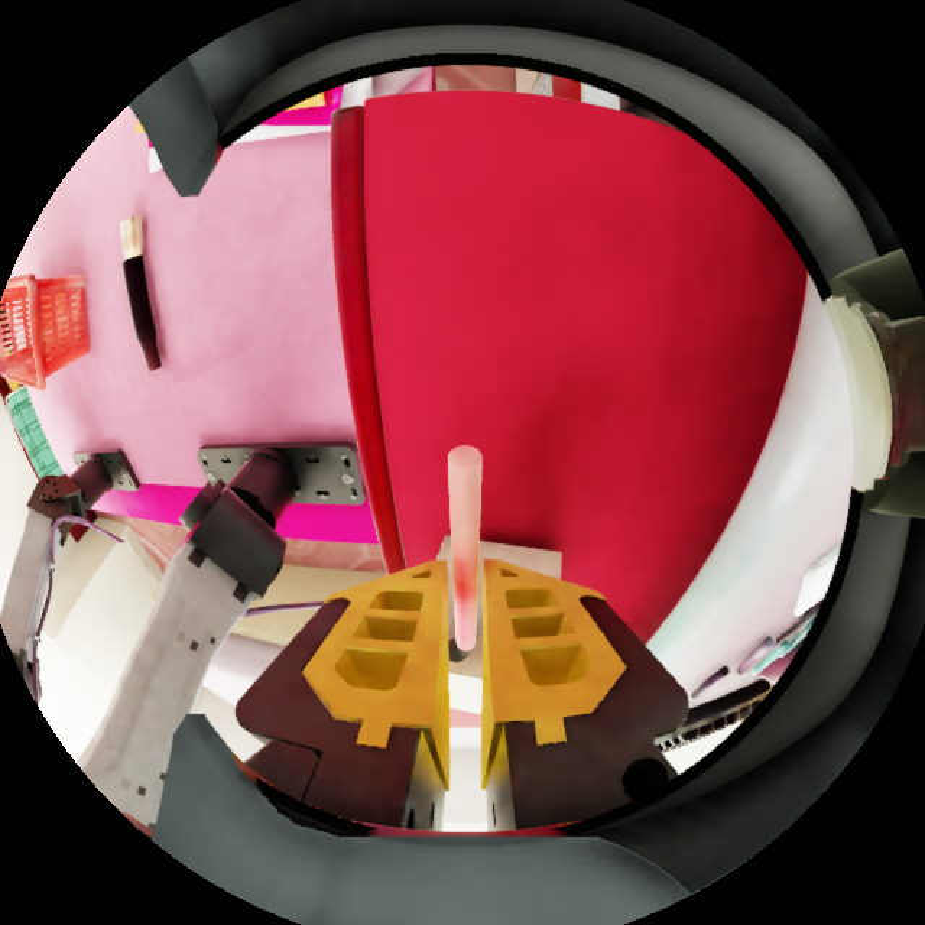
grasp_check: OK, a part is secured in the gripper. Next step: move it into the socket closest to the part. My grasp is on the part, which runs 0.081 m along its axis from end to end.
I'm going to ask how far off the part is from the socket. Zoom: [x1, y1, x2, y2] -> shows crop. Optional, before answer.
[390, 550, 540, 700]
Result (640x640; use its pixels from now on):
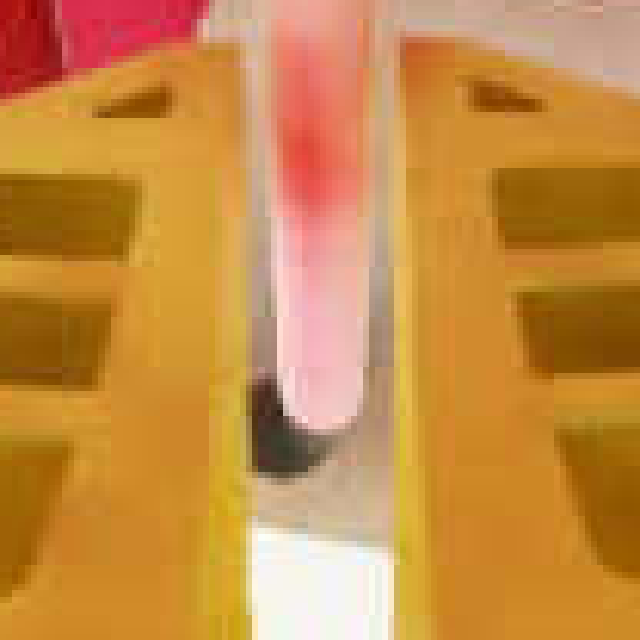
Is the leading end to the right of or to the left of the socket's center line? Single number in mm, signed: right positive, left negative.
3.7
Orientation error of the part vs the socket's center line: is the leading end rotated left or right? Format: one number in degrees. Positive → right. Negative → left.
0
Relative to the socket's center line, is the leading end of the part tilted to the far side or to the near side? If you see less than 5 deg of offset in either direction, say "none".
none
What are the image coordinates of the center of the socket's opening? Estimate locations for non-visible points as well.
(280, 428)
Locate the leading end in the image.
(321, 395)
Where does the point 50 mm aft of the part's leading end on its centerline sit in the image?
(320, 25)
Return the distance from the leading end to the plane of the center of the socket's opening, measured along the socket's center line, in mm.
5.7 mm
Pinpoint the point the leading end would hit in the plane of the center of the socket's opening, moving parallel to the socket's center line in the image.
(321, 421)
